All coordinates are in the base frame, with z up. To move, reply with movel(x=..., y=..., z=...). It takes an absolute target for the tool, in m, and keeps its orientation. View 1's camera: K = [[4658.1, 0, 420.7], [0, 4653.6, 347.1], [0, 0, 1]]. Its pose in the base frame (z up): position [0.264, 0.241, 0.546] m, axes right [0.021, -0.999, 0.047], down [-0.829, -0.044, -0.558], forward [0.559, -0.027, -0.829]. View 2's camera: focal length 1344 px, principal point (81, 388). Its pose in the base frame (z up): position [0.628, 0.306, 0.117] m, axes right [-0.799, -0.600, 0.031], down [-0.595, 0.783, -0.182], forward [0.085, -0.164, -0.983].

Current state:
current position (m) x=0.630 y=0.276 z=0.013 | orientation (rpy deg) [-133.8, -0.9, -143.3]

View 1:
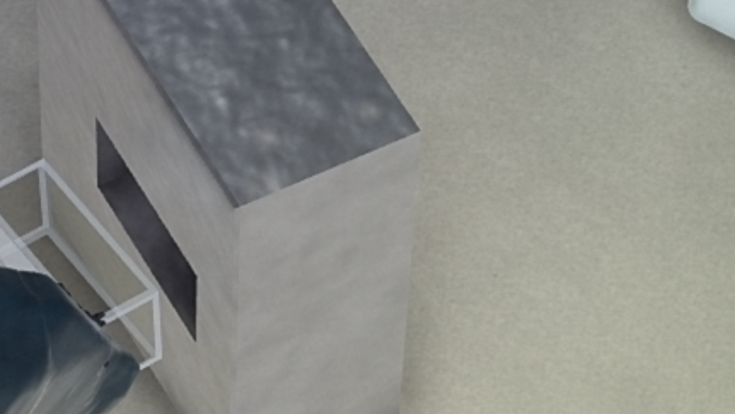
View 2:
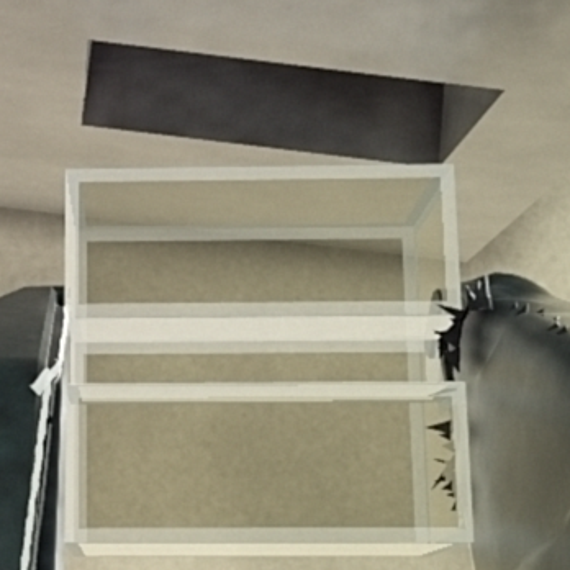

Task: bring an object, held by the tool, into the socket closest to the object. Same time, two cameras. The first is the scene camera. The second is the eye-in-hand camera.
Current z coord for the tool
0.013 m
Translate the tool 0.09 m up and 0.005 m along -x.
movel(x=0.625, y=0.276, z=0.103)
